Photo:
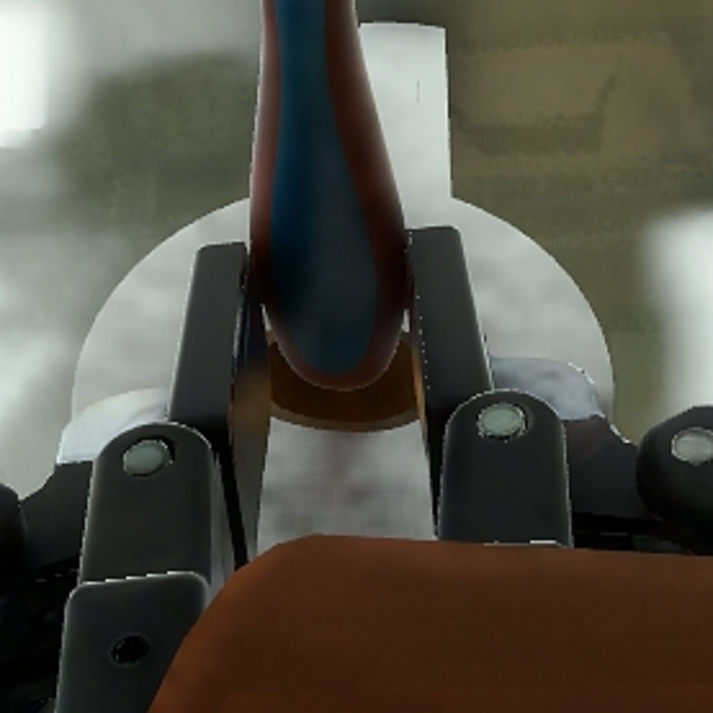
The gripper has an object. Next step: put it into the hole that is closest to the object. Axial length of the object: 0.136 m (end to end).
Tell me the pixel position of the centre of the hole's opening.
(342, 373)

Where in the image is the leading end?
(339, 379)

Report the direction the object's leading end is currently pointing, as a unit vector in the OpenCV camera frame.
[0.02, 0.73, 0.69]

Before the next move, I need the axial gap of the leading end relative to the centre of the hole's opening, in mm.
3

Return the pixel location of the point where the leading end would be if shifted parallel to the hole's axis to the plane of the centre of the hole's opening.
(339, 393)

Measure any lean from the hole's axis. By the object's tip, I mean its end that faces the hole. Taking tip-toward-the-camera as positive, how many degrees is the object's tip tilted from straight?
-4.3 degrees

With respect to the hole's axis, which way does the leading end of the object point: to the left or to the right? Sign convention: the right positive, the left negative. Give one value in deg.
+0.3

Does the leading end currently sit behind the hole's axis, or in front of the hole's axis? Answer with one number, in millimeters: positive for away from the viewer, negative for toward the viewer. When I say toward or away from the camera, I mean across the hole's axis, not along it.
-3

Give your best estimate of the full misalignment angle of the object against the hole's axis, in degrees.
4.3
